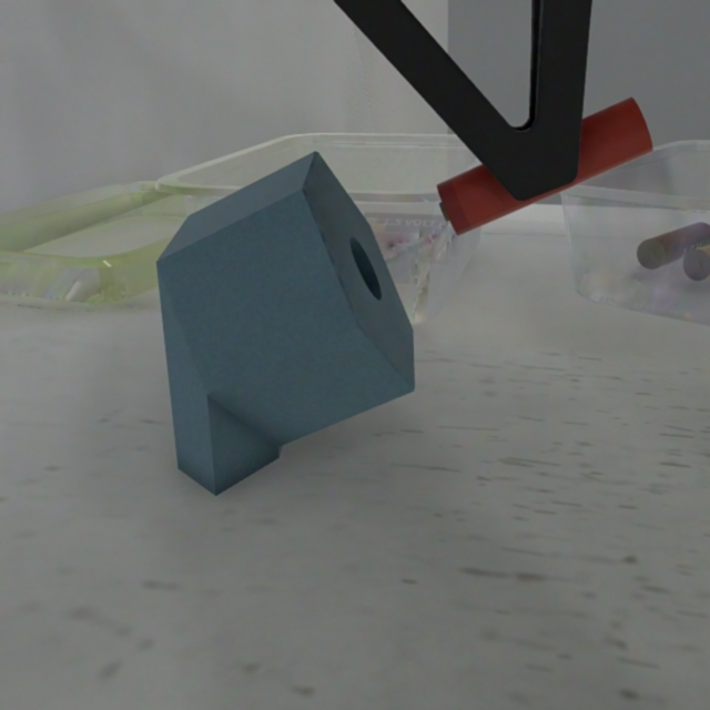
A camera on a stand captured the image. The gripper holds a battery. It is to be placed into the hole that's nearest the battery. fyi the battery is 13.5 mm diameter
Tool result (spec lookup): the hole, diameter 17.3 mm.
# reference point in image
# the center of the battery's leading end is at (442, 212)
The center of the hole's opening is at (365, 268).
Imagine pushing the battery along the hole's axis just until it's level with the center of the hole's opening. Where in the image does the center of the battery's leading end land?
(359, 251)

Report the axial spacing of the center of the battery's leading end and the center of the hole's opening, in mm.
23

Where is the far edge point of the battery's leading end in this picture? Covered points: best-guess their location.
(445, 211)

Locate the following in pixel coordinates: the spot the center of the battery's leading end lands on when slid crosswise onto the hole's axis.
(449, 229)

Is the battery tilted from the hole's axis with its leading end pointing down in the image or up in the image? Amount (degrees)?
1° up

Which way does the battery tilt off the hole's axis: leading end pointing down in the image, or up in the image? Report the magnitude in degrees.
1° up

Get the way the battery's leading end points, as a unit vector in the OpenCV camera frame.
[-0.90, 0.37, 0.24]

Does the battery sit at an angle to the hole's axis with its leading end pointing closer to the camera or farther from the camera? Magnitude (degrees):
1° closer

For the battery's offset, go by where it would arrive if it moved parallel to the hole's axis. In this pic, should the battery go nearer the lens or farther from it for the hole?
Nearer

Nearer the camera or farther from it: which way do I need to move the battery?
Nearer the camera.

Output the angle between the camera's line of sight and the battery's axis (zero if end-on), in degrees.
85

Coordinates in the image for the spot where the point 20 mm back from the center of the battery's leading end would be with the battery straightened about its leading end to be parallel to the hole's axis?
(519, 176)
